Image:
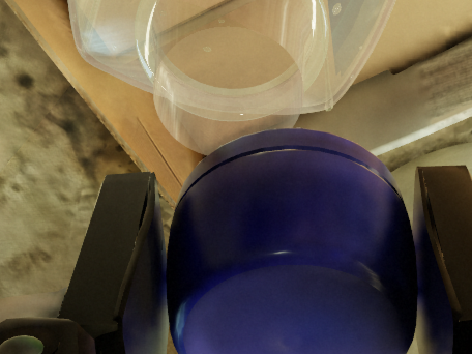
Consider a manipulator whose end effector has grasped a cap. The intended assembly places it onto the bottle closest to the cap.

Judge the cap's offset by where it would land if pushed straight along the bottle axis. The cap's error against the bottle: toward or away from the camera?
Away
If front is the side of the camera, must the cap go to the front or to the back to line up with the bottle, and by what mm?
To the front, 2.6 mm.
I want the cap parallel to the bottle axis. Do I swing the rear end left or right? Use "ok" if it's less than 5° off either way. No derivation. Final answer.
ok
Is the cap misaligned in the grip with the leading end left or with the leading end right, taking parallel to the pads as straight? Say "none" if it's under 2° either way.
none
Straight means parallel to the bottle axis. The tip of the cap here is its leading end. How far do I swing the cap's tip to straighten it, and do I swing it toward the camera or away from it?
6°, away from the camera
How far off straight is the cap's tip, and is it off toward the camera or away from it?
6°, toward the camera
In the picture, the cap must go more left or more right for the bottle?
More left
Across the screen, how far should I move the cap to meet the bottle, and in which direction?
8.7 mm to the left
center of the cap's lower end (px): [288, 213]
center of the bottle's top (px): [228, 96]
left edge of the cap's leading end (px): [175, 212]
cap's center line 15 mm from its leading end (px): [291, 297]
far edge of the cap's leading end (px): [285, 290]
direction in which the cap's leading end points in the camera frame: [0.03, -0.70, 0.71]
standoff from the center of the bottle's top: 25.5 mm
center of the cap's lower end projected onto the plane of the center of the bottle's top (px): [285, 111]
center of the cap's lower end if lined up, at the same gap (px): [222, 196]
